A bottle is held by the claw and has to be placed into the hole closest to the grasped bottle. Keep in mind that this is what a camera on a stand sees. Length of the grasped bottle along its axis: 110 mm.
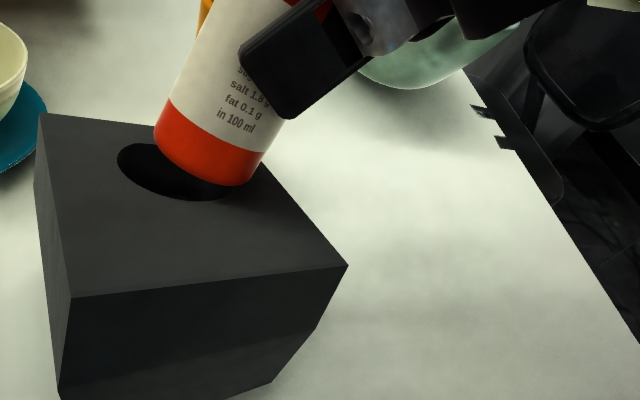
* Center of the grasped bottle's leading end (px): [200, 160]
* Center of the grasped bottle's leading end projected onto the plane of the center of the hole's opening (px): [197, 171]
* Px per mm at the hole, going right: 3.3
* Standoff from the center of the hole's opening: 4.2 mm
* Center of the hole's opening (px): [179, 169]
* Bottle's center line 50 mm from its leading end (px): [279, 15]
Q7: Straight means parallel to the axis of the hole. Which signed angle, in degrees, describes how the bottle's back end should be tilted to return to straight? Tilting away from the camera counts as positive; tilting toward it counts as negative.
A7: -3°
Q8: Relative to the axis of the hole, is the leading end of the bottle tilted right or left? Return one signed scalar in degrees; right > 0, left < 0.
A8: -12
